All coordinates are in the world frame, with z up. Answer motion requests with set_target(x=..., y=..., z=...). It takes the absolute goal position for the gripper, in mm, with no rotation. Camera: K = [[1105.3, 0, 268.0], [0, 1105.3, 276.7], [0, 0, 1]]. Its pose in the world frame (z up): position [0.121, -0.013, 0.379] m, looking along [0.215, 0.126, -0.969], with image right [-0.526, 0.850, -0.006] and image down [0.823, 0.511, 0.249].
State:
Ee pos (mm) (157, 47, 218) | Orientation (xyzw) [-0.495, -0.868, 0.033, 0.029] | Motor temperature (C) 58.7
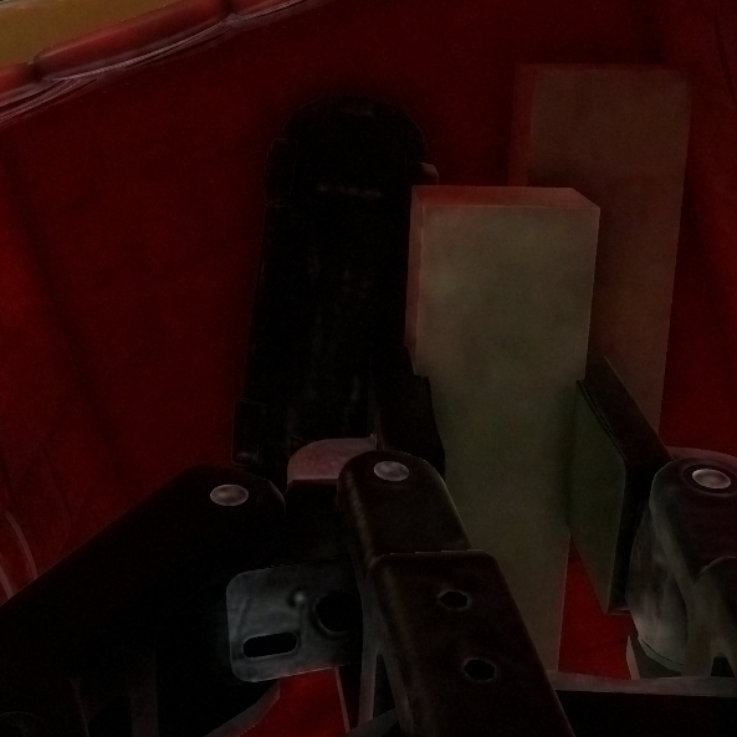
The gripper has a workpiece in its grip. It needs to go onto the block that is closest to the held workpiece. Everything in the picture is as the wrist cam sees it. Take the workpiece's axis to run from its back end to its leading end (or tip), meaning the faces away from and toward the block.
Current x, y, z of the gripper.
(157, 47, 218)
